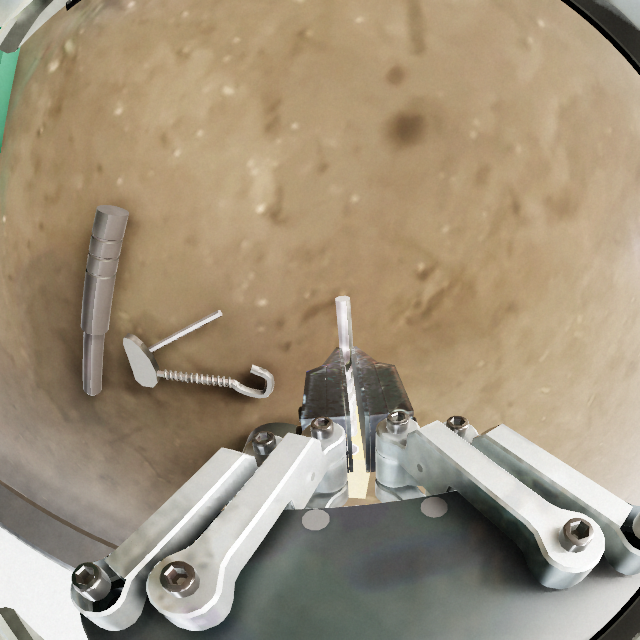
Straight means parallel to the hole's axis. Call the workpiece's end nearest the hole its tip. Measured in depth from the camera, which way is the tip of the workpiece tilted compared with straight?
Away from the camera

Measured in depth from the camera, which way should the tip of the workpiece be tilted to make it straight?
Toward the camera

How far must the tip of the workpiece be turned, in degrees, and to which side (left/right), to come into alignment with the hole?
6 degrees, left

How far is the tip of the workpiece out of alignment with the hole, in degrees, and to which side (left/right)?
6 degrees, right

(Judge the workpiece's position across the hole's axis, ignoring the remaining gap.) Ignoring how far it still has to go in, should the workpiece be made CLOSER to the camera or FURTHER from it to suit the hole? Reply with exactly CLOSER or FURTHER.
FURTHER

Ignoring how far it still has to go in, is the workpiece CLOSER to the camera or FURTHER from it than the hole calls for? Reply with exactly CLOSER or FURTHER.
CLOSER

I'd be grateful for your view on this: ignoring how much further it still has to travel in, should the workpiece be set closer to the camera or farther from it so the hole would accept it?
farther
